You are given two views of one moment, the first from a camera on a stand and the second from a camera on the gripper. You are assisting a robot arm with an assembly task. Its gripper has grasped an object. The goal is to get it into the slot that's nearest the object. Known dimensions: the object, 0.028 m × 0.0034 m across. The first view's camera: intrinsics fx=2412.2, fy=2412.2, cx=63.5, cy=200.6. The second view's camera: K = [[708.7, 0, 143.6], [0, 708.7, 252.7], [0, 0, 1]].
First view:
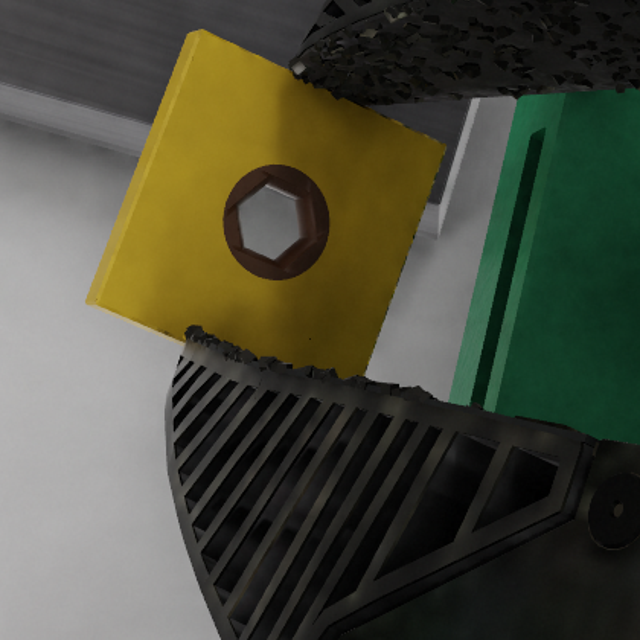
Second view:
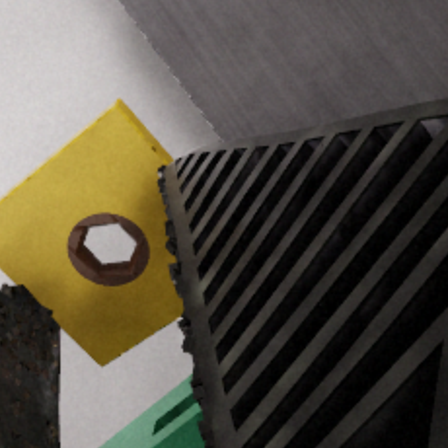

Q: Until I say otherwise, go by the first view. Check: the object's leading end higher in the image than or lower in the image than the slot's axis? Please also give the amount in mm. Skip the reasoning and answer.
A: lower, 4.0 mm
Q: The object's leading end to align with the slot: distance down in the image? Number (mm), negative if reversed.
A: -4.0
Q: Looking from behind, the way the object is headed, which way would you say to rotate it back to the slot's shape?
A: Counterclockwise.
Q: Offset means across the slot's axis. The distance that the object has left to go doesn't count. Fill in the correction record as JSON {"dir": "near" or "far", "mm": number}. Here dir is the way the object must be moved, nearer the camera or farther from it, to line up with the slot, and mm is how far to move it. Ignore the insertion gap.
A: {"dir": "near", "mm": 5.5}
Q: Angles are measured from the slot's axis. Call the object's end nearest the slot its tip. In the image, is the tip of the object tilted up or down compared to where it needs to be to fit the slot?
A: down
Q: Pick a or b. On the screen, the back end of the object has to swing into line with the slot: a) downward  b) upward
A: a
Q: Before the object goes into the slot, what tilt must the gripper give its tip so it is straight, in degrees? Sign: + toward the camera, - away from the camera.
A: +8°
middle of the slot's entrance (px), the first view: [507, 270]
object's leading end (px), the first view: [393, 278]
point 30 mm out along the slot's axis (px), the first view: [211, 177]
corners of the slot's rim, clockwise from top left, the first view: [530, 134], [547, 125], [482, 412], [466, 416]
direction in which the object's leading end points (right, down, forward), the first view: [0.88, 0.39, 0.28]
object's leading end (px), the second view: [176, 314]
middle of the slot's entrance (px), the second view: [231, 368]
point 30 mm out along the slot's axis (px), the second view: [71, 204]
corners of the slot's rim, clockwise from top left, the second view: [155, 421], [315, 296], [318, 308], [151, 436]
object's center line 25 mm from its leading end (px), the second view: [53, 184]
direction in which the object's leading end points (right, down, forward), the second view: [0.65, 0.69, 0.31]
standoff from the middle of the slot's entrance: 8.8 mm
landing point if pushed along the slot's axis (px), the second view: [219, 358]
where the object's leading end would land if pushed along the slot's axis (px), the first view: [477, 304]
